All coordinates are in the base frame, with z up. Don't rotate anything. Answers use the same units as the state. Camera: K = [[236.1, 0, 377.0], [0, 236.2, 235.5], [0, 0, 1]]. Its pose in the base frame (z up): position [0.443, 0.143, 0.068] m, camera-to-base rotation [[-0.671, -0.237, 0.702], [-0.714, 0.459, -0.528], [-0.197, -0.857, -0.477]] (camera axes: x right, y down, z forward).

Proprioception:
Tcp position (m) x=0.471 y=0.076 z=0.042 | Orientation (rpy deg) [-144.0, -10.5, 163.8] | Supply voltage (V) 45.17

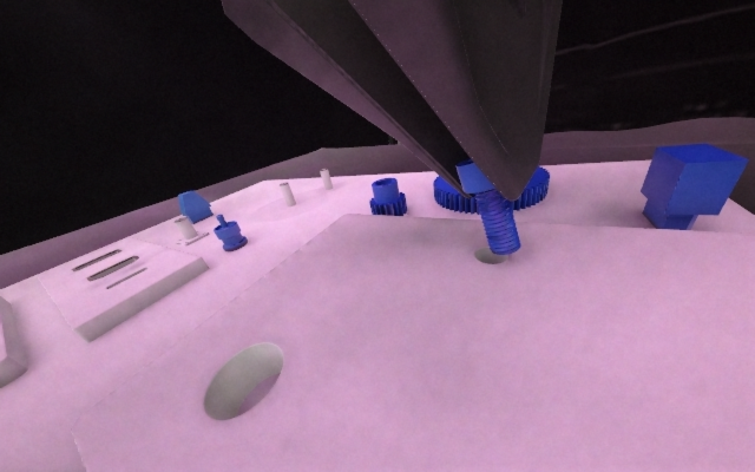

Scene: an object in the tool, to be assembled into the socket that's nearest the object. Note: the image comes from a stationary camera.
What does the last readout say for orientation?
[-144.0, -10.5, 163.8]
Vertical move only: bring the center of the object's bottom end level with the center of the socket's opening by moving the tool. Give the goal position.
x=0.471 y=0.076 z=0.039
